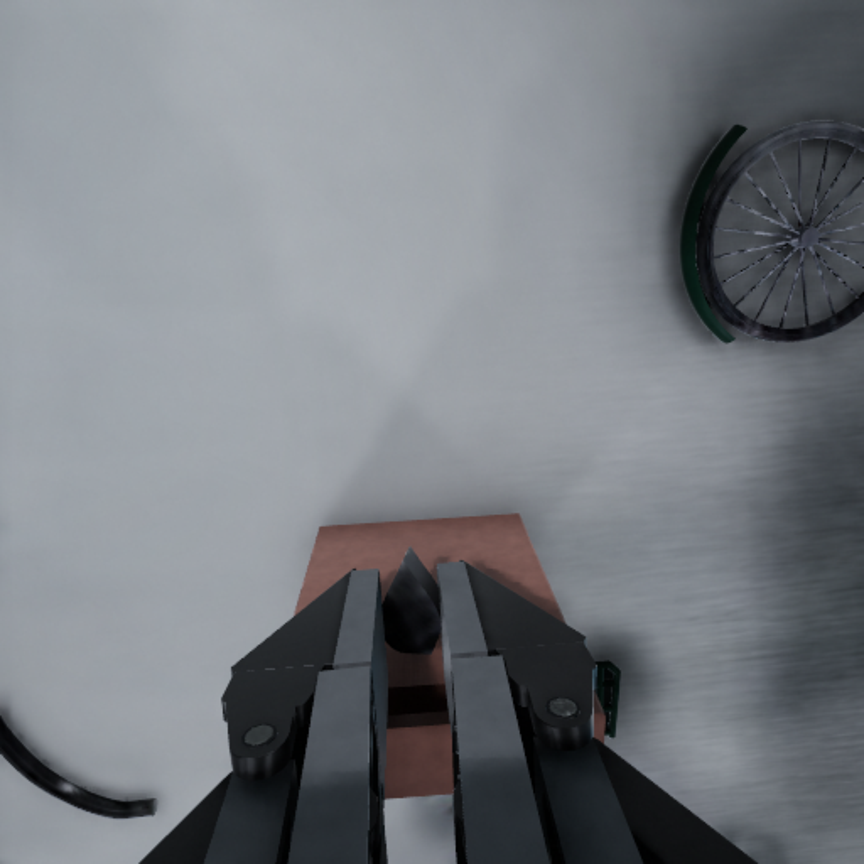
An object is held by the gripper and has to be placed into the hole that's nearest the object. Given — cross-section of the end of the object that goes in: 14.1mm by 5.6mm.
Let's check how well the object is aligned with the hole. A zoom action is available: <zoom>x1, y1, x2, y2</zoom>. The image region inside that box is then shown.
<zoom>280, 500, 540, 760</zoom>
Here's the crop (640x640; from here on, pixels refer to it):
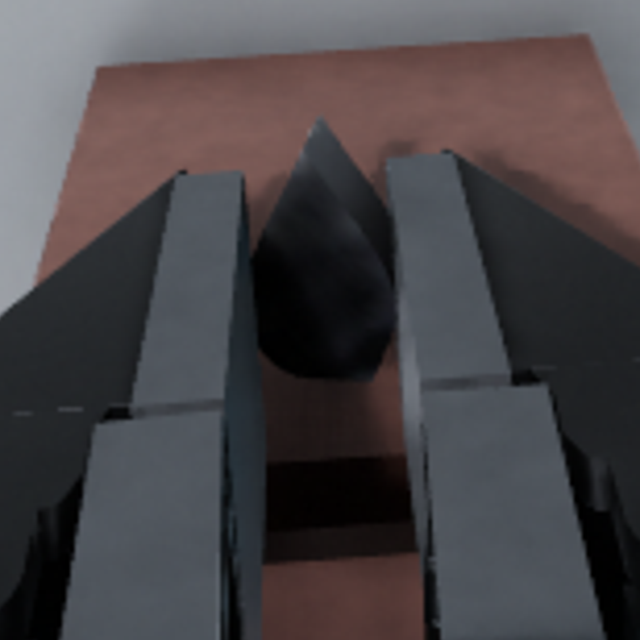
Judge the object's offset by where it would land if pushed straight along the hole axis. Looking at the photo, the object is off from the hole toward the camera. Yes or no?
No
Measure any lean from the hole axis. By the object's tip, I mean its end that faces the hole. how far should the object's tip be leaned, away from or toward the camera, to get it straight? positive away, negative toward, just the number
-5°
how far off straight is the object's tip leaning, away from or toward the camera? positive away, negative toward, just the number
+5°
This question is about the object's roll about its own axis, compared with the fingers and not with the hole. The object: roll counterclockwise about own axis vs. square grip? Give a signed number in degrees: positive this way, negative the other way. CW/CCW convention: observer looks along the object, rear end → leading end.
-17
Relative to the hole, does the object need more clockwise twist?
No.
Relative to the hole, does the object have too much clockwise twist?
Yes.
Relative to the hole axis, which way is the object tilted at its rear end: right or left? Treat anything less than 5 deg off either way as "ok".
ok
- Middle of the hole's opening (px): (336, 491)
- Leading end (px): (329, 360)
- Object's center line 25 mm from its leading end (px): (319, 133)
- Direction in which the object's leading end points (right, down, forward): [0.02, 0.92, 0.39]
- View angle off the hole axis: 48 deg
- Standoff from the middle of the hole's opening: 7 mm
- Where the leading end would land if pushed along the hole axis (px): (334, 419)
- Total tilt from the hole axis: 5 deg
